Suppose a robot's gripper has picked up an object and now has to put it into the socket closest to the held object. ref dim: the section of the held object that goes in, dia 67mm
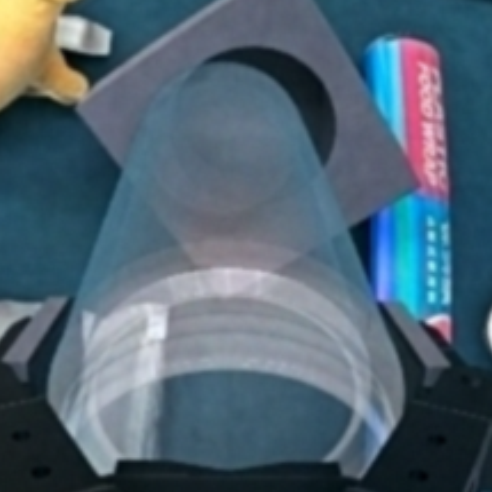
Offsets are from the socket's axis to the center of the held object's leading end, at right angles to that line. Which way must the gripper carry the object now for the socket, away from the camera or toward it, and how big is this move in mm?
Toward the camera, 2 mm.
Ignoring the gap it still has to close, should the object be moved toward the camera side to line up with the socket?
Yes
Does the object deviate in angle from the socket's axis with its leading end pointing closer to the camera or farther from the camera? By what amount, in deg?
1.0° closer
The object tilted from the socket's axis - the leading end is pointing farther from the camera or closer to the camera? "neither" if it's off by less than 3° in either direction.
neither
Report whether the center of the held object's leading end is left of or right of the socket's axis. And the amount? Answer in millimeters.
13 mm left
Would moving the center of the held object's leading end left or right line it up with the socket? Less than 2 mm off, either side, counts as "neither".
right
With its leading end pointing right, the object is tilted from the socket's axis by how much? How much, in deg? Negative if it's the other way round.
-0.6
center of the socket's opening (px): [253, 128]
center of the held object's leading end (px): [221, 138]
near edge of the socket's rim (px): [248, 46]
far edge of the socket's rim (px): [256, 205]
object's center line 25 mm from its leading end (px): [222, 158]
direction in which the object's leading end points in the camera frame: [0.03, -0.51, 0.86]
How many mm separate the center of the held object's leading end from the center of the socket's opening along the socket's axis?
Can't tell exactly from this far: about 0 to 15 mm. A closer look would help.
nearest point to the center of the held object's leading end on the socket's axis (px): [253, 131]
